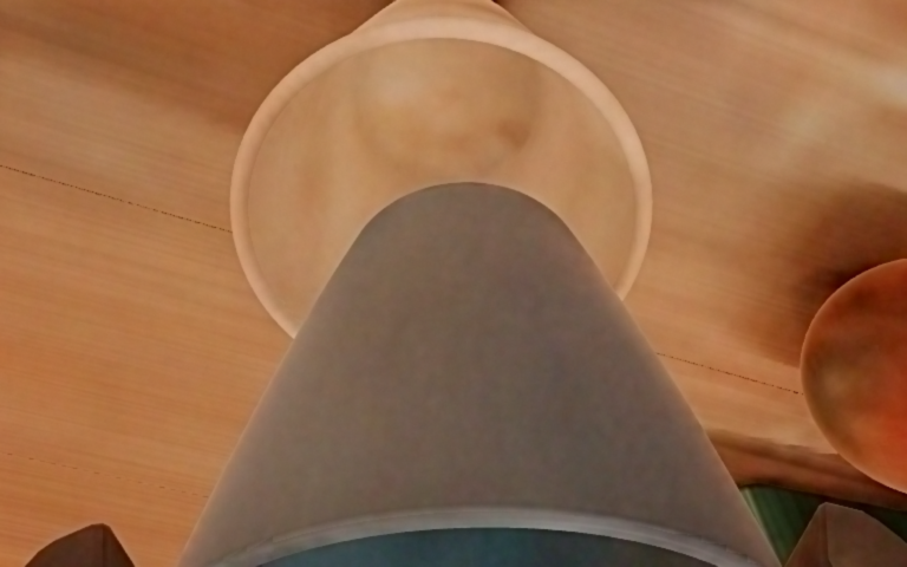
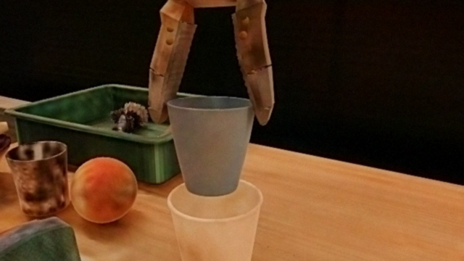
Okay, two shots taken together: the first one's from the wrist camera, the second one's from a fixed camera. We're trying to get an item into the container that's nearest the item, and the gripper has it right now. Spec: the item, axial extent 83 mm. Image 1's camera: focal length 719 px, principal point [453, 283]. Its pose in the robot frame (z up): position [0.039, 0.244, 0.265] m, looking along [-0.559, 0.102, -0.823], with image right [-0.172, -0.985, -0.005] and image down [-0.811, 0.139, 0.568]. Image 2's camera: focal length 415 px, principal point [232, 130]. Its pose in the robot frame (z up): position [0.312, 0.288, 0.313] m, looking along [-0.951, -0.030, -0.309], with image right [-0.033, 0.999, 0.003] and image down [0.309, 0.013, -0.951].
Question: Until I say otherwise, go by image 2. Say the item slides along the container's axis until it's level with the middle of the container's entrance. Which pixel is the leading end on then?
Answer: [211, 192]

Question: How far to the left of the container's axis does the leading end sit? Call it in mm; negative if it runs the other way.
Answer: 3.5

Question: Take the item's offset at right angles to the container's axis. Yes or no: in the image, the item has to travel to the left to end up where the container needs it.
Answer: No

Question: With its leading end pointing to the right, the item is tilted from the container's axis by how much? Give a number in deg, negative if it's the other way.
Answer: -1

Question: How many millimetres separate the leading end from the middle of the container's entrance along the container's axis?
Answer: 4.6 mm

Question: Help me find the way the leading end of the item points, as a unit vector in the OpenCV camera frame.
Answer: [-0.01, 0.98, 0.21]

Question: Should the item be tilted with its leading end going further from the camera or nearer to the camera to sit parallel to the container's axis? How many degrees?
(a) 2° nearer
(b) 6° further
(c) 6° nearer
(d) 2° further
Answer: b

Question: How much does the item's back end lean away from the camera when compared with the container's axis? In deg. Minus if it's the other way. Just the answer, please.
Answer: 6

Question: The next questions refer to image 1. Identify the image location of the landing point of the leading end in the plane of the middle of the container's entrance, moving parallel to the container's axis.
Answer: [464, 263]

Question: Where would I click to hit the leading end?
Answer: [464, 274]

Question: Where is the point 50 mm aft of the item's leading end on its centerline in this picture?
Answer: [470, 475]

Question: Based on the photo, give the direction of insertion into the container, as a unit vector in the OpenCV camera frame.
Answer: [0.00, -0.57, 0.82]

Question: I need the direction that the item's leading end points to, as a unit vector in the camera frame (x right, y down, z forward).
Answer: [-0.01, -0.65, 0.76]

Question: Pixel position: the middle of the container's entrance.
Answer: [440, 238]

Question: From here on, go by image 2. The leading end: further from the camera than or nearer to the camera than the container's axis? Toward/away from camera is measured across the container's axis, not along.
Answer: further

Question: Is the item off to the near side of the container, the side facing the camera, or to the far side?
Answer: far

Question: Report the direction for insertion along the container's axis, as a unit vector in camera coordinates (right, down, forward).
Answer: [0.00, 0.95, 0.31]

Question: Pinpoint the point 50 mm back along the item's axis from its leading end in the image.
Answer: [211, 137]

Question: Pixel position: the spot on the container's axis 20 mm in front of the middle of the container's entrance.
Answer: [215, 176]

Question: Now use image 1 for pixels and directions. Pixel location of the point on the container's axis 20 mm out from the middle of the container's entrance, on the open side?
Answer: [438, 293]

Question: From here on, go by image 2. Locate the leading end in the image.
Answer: [211, 188]

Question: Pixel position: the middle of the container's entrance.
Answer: [215, 196]

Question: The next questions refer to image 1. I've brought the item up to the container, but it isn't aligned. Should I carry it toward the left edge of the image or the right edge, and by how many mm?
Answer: The left edge, 5.2 mm

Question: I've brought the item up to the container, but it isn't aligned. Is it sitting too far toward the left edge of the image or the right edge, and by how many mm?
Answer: The right edge, 5.2 mm

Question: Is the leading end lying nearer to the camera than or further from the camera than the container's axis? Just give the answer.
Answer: further

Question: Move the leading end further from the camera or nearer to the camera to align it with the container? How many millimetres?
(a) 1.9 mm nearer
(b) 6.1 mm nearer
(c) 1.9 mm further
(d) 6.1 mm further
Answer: b
